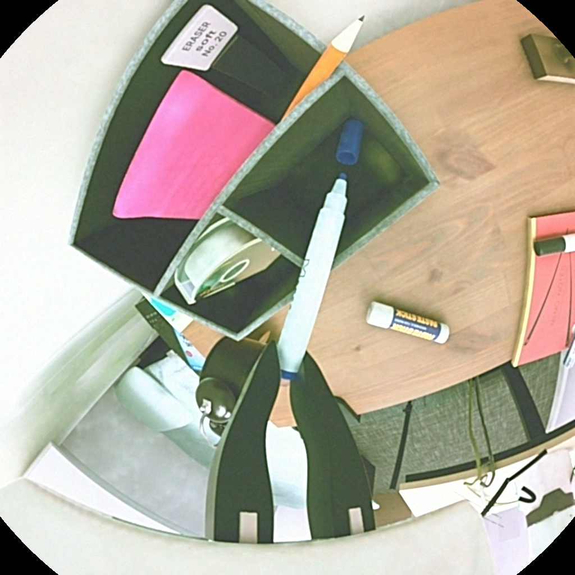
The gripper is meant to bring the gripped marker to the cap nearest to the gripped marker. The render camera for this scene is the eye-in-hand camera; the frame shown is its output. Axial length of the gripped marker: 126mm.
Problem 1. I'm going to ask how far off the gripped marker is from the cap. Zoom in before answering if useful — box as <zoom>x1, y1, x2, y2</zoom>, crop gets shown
<zoom>290, 130, 390, 230</zoom>
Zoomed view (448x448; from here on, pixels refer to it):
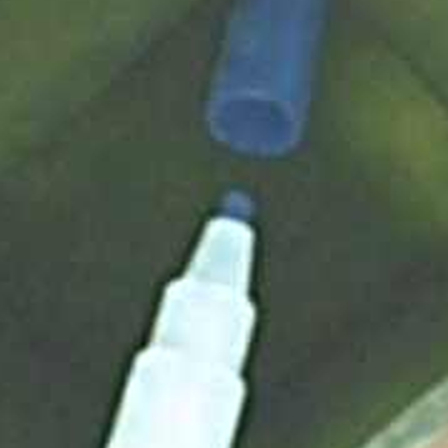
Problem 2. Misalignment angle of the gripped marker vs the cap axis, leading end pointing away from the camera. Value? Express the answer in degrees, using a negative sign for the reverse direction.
-2
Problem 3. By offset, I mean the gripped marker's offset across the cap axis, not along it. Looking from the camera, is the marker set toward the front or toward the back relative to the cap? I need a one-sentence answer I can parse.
It is set toward the front.
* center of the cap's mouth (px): (253,124)
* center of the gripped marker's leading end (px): (239,198)
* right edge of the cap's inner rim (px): (292,134)
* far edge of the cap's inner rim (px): (247,147)
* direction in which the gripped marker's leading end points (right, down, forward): [0.30, -0.95, 0.10]
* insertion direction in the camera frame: [0.28, -0.95, 0.14]
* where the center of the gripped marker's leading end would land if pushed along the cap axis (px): (261,103)
